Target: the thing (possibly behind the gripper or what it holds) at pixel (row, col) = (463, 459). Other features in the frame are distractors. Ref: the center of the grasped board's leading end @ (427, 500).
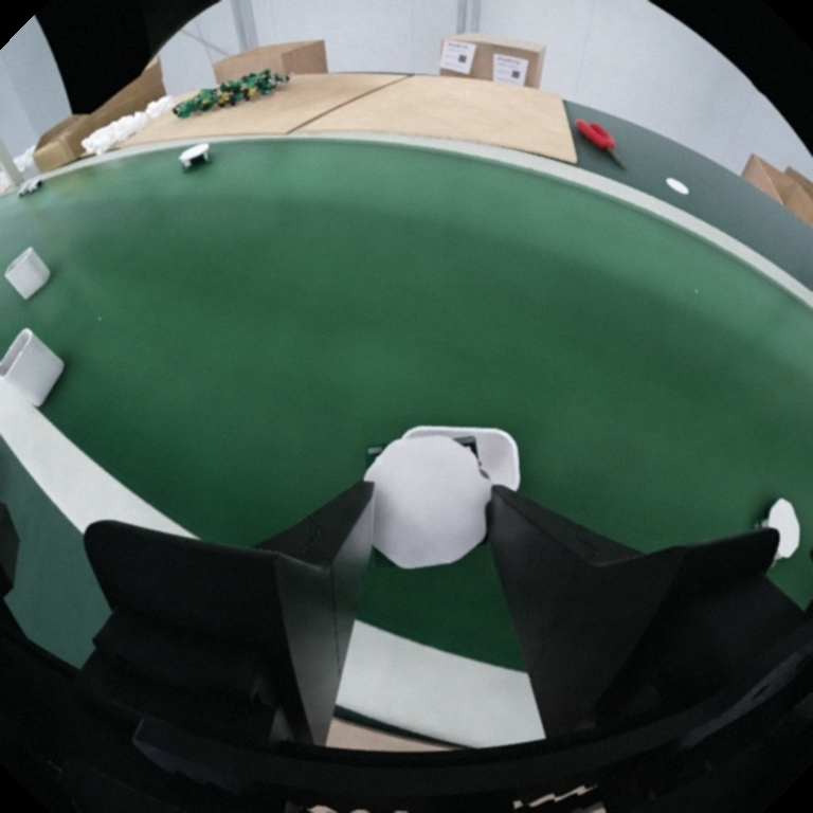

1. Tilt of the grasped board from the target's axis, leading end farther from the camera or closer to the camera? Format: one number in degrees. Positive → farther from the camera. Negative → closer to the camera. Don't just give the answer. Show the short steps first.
Leading end at (427, 500)
10 mm back along its center line: (431, 500)
If it were straight, that would be at (428, 492)
The difference has a component of 6.2 px closer to the camera
At about 3.38 px/mm, that's 6.2 / 3.38 = 1.8 mm
Its tail end leans asin(1.8 / 10) = 10° that way, so its leading end points farther from the camera
So: +10
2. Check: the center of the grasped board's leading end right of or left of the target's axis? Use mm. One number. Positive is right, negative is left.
-6.5
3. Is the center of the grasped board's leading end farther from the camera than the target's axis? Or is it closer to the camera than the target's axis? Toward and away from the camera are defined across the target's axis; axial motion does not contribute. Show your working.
Leading end at (427, 500), target at (459, 463)
Gap along the axis ≈ 7.4 mm
Pushed straight on, it lands at (426, 505)
Its miss has a component of 50.2 px closer to the camera
Scale that way ≈ 2.84 px/mm
Offset = 50.2 / 2.84 = 17.7 mm
So: Closer
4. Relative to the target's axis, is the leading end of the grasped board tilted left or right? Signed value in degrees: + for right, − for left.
-8
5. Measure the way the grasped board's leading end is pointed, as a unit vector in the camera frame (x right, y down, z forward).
[-0.07, 0.25, 0.96]
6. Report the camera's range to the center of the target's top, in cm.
12.9 cm
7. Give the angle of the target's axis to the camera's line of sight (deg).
20
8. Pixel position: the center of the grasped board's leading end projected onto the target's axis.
(462, 456)
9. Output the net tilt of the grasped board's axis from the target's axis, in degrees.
14
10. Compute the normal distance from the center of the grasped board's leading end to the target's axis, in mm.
18.8
